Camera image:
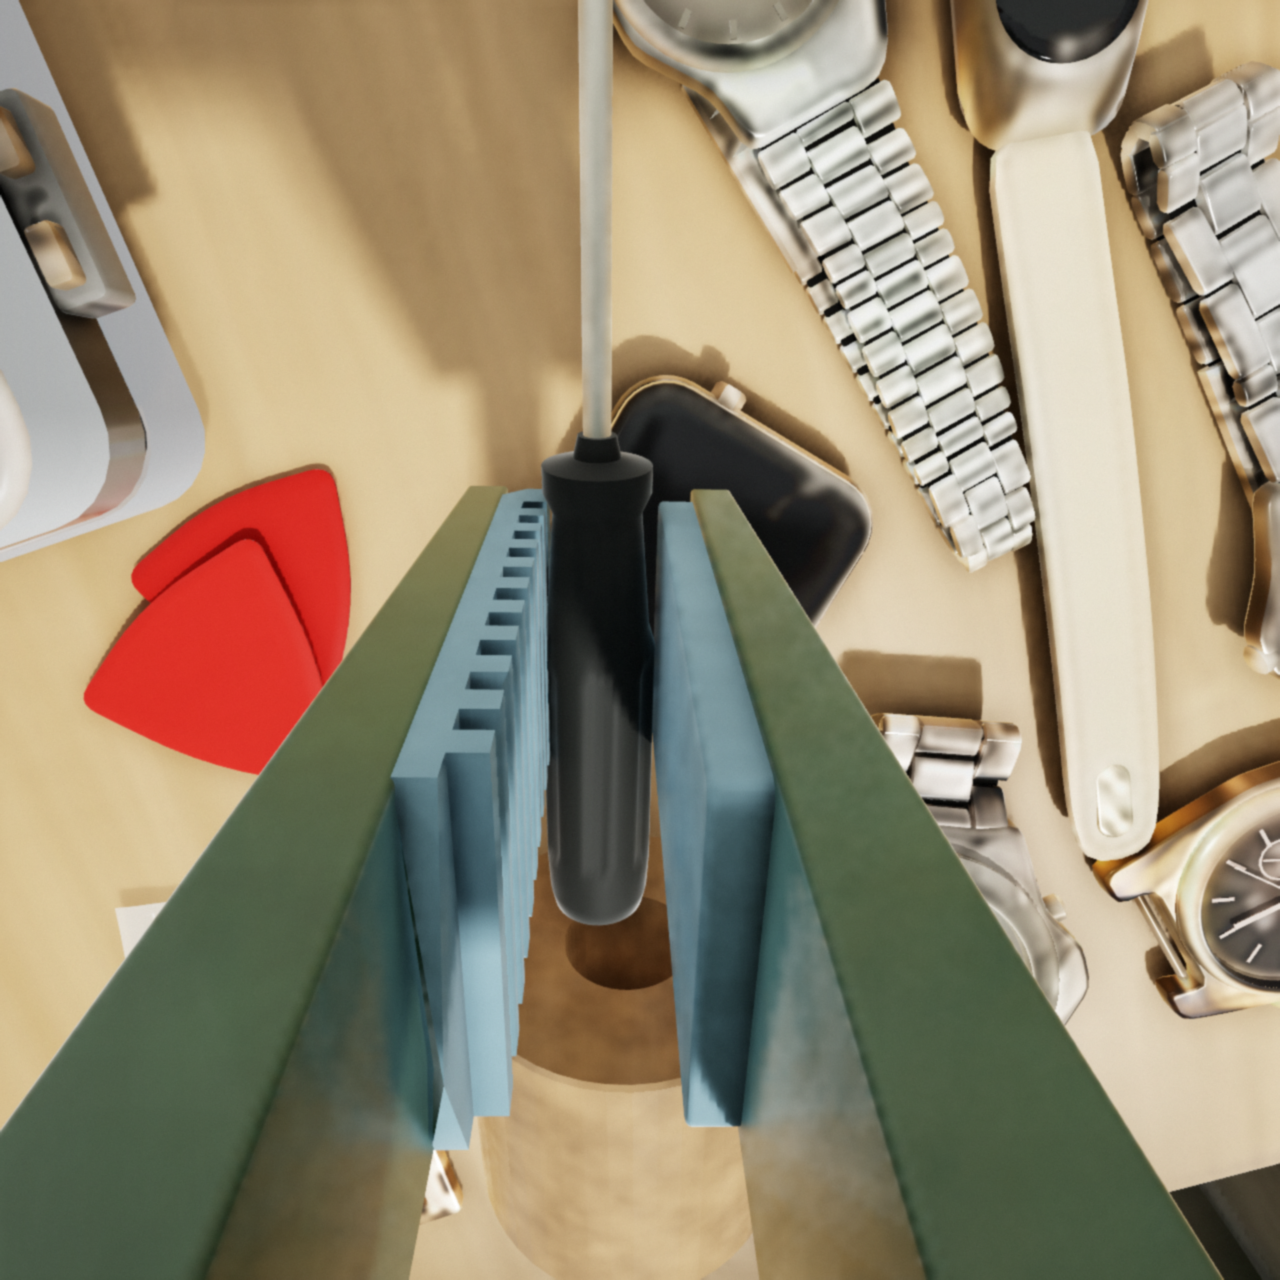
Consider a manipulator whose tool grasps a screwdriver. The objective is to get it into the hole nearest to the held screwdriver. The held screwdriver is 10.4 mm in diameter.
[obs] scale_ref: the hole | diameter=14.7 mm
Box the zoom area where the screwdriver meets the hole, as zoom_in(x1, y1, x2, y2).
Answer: zoom_in(230, 600, 910, 1280)
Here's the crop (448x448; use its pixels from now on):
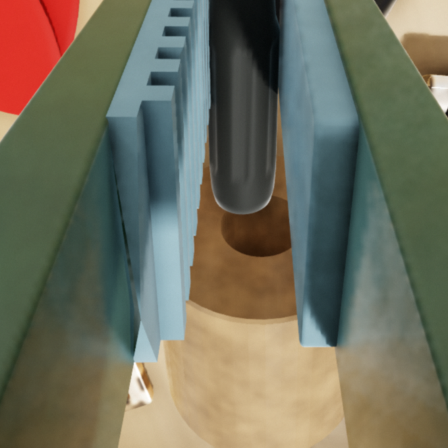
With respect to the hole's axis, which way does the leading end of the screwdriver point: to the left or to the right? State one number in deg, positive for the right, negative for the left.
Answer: -1
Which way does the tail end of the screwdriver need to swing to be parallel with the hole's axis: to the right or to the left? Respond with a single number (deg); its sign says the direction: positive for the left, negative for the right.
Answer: 1
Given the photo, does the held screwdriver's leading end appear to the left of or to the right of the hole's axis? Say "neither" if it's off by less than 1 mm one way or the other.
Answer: Left
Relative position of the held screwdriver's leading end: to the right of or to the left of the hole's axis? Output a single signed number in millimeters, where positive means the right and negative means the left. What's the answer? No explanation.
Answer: -3.1
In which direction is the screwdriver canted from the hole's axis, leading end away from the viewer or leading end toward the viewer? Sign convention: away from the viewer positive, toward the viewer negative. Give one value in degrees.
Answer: 1
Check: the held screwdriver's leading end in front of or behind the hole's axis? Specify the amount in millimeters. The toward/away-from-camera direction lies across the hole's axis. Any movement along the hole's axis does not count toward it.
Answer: In front, 4.9 mm
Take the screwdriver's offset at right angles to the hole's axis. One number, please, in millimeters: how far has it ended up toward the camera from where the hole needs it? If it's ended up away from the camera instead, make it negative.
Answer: +4.9 mm
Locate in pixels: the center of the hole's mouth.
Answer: (262, 223)
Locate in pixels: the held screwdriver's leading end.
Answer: (243, 197)
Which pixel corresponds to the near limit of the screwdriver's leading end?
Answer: (243, 219)
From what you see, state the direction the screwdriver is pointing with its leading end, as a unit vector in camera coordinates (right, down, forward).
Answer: [-0.02, 0.89, 0.46]
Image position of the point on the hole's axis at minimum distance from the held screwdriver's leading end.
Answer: (261, 177)
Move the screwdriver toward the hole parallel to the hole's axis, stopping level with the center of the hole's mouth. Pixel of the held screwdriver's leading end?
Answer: (244, 245)
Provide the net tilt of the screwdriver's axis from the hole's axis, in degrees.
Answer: 2°
